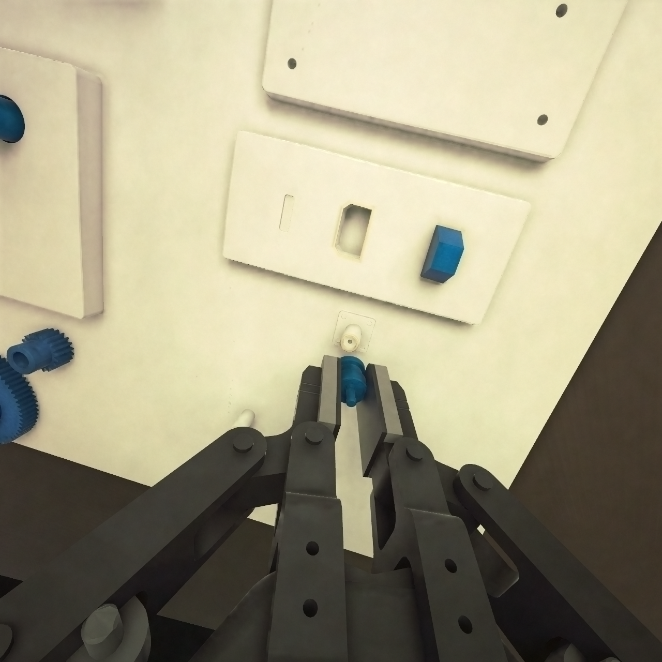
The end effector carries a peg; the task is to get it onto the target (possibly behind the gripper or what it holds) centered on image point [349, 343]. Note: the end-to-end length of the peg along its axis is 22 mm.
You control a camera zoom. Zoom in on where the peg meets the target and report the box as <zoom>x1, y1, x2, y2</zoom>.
<zoom>290, 290, 390, 390</zoom>
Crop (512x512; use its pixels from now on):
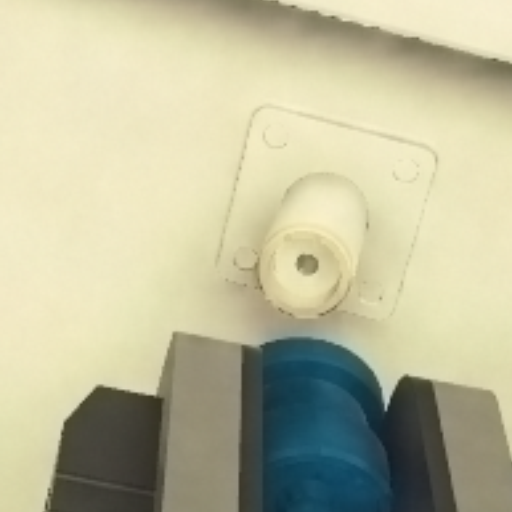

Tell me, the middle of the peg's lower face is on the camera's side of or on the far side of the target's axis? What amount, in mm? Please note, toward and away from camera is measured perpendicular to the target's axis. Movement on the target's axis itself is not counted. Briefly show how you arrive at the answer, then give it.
Leading end at x=298, y=401, target at x=304, y=273
Gap along the axis ≈ 4.4 mm
Pushed straight on, it lands at x=303, y=379
Its miss has a component of 102.3 px away from the camera
Scale that way ≈ 10.87 px/mm
Offset = 102.3 / 10.87 = 9.4 mm
=> 9.4 mm to the far side

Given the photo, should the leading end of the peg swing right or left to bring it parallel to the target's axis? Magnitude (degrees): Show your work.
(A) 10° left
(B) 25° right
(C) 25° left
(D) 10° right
Leading end at x=298, y=401
10 mm back along its center line: x=304, y=478
If it were straight, that would be at x=285, y=456
The difference has a component of 23.6 px right
At about 12.92 px/mm, that's 23.6 / 12.92 = 1.8 mm
Its back end leans asin(1.8 / 10) = 10° that way, so its leading end points left
=> D

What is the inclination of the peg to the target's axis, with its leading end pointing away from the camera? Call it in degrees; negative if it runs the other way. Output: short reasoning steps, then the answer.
Leading end at x=298, y=401
10 mm back along its center line: x=304, y=478
If it were straight, that would be at x=285, y=456
The difference has a component of 18.8 px away from the camera
At about 11.46 px/mm, that's 18.8 / 11.46 = 1.6 mm
Its back end leans asin(1.6 / 10) = 9° that way, so its leading end points towards the camera
=> -9

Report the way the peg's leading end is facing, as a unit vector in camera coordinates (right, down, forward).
[0.00, -0.50, 0.86]

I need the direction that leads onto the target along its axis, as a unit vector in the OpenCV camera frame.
[0.15, -0.32, 0.94]

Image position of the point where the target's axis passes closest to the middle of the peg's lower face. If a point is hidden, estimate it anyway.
x=299, y=293

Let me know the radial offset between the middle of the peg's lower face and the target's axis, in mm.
9.6
